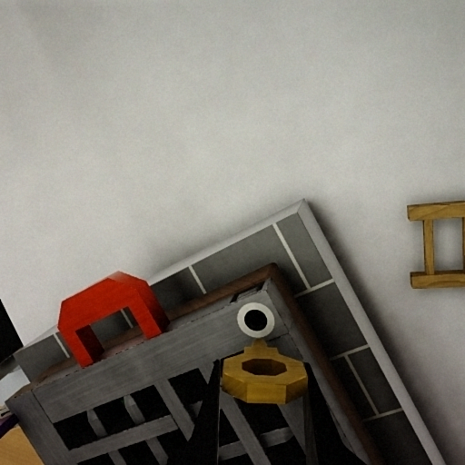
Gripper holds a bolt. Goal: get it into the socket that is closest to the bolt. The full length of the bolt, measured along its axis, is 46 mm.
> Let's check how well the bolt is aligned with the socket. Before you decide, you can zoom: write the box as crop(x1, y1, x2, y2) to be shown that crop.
crop(190, 280, 320, 410)
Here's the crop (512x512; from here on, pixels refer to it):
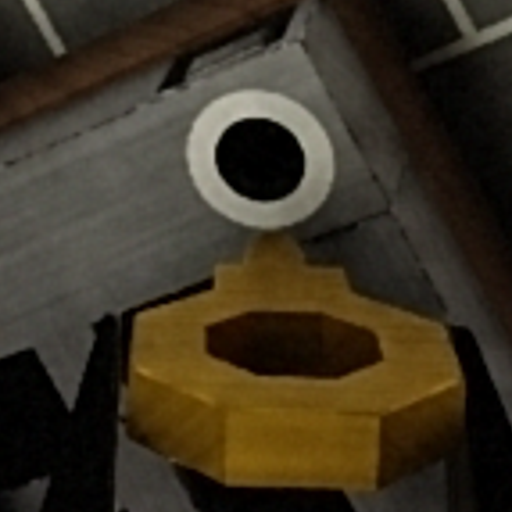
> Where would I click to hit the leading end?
(272, 249)
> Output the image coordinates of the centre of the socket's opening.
(259, 160)
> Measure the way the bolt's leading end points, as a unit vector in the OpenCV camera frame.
[0.01, -0.06, 1.00]
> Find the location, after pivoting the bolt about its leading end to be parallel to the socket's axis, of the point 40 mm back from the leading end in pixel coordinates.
(176, 502)
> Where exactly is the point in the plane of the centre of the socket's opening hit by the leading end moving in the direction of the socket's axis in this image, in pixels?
(278, 233)
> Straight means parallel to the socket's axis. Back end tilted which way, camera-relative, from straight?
Toward the camera.
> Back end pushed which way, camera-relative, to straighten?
Away from the camera.
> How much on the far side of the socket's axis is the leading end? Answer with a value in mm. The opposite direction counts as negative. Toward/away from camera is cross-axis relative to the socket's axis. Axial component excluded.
6.9
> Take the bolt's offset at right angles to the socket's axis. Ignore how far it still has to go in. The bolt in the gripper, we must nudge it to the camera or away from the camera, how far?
To the camera, 6.9 mm.
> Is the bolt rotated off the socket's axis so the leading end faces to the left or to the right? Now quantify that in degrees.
Left, 8.6°
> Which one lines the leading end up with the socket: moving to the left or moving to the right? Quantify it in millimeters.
Left, 4.5 mm
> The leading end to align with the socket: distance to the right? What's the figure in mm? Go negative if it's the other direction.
-4.5
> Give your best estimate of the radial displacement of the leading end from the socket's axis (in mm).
8.2 mm
